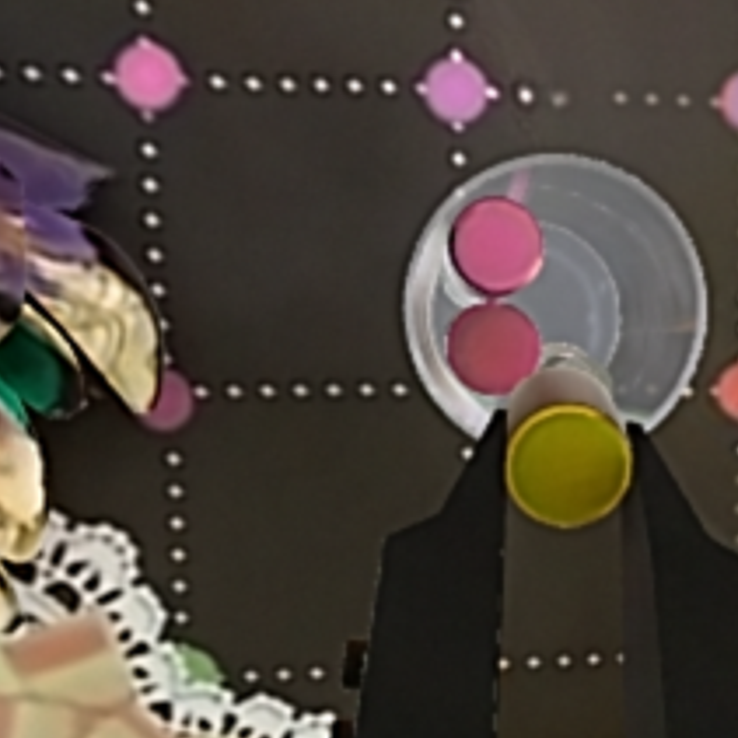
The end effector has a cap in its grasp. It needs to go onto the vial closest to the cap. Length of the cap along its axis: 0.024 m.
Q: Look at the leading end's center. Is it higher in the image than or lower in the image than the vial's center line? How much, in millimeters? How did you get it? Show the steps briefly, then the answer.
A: Leading end at [560, 422], vial at [579, 390]
Gap along the axis ≈ 33.9 mm
Pushed straight on, it lands at [536, 407]
Its miss has a component of 16.4 px toward the bottom of the picture
Scale that way ≈ 5.57 px/mm
Offset = 16.4 / 5.57 = 2.9 mm
Answer: Lower, 2.9 mm
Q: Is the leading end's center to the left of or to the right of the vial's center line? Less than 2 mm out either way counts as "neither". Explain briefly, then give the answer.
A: Leading end at [560, 422], vial at [579, 390]
Gap along the axis ≈ 33.9 mm
Pushed straight on, it lands at [536, 407]
Its miss has a component of 42.7 px left
Scale that way ≈ 5.52 px/mm
Offset = 42.7 / 5.52 = 7.7 mm
Answer: Left
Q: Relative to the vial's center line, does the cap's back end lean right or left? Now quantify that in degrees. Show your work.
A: Leading end at [560, 422]
20 mm back along its center line: [567, 459]
If it were straight, that would be at [578, 434]
The difference has a component of 11.4 px left
At about 7.6 px/mm, that's 11.4 / 7.6 = 1.5 mm
Its back end leans asin(1.5 / 20) = 4° that way, so its leading end points right
Answer: Left, 4°
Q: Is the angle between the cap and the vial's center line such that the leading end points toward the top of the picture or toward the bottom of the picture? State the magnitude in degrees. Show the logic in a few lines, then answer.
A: Leading end at [560, 422]
20 mm back along its center line: [567, 459]
If it were straight, that would be at [578, 434]
The difference has a component of 25.8 px toward the bottom of the picture
At about 7.64 px/mm, that's 25.8 / 7.64 = 3.4 mm
Its back end leans asin(3.4 / 20) = 10° that way, so its leading end points toward the top of the picture
Answer: Up, 10°
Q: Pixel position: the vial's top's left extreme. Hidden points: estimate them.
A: [544, 391]
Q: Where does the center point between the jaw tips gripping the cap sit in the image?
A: [565, 423]
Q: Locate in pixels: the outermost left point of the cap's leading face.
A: [502, 422]
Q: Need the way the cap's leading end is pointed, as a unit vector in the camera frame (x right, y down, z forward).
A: [-0.09, -0.31, 0.95]
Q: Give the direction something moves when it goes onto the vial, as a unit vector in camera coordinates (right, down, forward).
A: [-0.16, -0.14, 0.98]
